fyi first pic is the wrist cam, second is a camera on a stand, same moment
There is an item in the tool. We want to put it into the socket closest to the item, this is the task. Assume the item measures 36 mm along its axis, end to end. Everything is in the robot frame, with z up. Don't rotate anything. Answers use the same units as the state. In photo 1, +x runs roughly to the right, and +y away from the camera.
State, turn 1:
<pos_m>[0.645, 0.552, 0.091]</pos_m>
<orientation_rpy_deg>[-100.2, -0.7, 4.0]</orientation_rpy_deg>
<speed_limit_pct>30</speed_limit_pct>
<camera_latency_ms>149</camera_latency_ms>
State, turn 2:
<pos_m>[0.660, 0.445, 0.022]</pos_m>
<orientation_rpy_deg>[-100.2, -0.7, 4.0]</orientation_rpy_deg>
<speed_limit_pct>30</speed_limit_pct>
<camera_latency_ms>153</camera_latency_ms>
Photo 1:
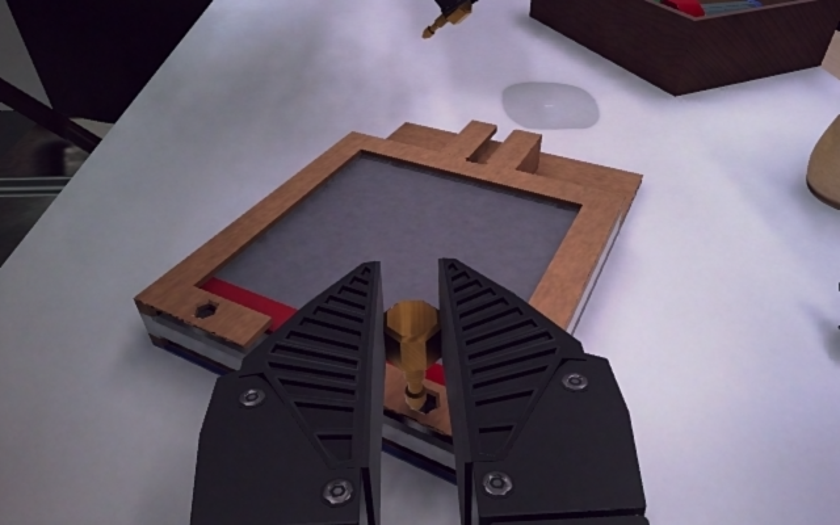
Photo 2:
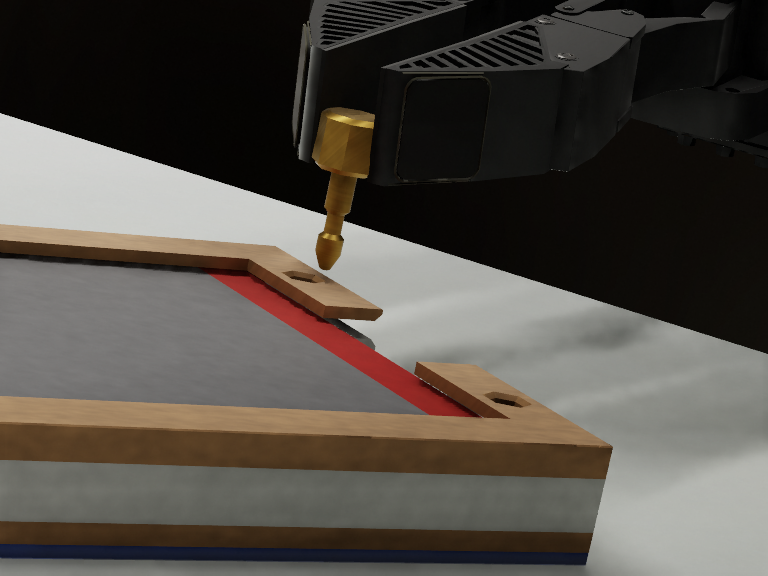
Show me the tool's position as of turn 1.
[0.645, 0.552, 0.091]
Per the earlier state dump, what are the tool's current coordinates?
[0.660, 0.445, 0.022]
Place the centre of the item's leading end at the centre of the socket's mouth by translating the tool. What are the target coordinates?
[0.662, 0.449, 0.020]
